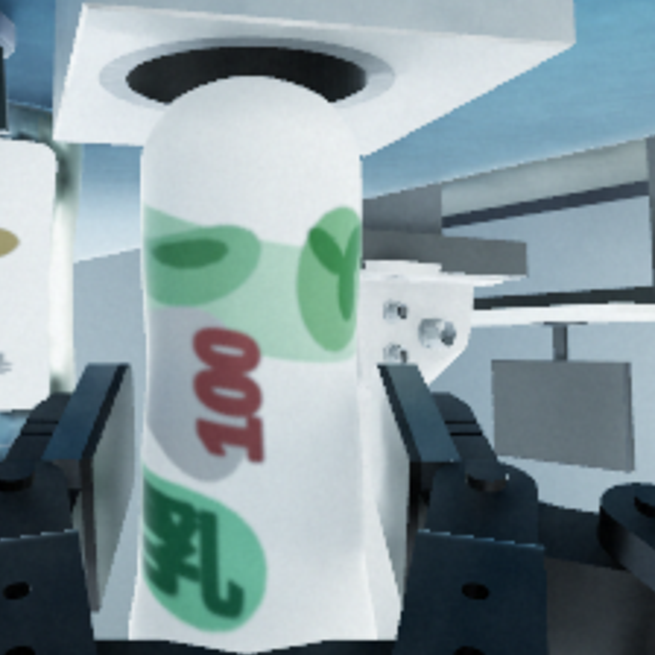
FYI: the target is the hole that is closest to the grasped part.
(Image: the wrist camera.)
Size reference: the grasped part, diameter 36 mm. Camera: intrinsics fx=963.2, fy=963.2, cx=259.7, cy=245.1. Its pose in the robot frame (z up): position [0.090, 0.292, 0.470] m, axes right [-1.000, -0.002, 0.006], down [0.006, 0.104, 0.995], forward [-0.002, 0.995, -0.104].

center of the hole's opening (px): (247, 83)
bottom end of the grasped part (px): (250, 97)
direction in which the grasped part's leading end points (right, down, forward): [-0.01, -0.97, 0.25]
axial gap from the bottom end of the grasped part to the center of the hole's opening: 2 mm
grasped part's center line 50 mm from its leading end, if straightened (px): (252, 397)
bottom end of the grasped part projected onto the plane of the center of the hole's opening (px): (250, 83)
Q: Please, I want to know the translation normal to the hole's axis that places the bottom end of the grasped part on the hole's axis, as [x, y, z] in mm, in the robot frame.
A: [0.5, -0.3, 0.0]
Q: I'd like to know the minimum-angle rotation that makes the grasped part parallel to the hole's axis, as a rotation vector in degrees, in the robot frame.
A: [-8, 0, 0]
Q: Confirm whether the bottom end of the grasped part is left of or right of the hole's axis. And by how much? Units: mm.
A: right, 1 mm
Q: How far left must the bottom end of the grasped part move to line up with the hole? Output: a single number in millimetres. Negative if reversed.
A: 1
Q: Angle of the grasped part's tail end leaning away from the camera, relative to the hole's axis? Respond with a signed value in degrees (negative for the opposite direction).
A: -8.3
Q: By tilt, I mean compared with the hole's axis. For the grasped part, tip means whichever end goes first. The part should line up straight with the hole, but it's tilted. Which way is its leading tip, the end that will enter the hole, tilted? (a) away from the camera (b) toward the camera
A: a
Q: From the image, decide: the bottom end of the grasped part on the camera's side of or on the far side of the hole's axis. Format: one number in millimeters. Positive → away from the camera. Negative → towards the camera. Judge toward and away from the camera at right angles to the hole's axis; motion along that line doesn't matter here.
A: 0
